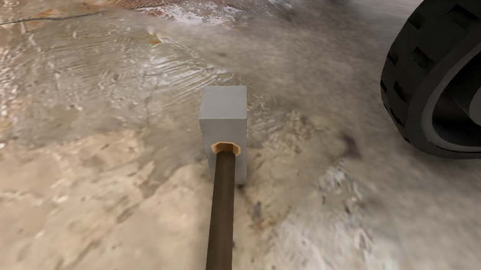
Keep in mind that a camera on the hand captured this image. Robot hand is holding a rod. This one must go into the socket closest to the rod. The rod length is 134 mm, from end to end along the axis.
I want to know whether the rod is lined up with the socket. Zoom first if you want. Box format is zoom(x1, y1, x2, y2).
zoom(170, 110, 280, 220)
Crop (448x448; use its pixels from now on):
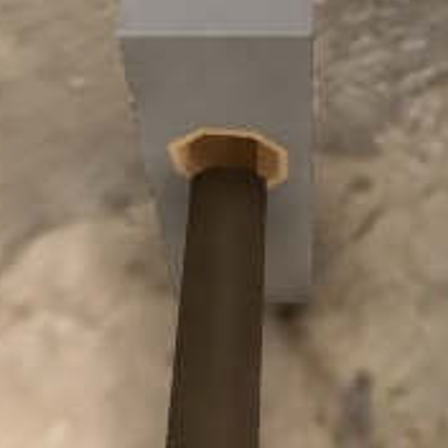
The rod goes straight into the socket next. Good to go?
Not yet. Swing the rod's back end 2 degrees toward the viewer, pivoting on its leading end. Shift the rod 5.0 mm toward the viewer. Then push it straight in.
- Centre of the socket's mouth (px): (229, 162)
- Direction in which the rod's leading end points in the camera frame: [0.02, -0.78, 0.62]
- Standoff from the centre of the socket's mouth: 0.4 mm
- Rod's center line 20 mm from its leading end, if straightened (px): (221, 305)
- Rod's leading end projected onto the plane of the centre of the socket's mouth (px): (229, 182)
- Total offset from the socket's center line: 5.0 mm
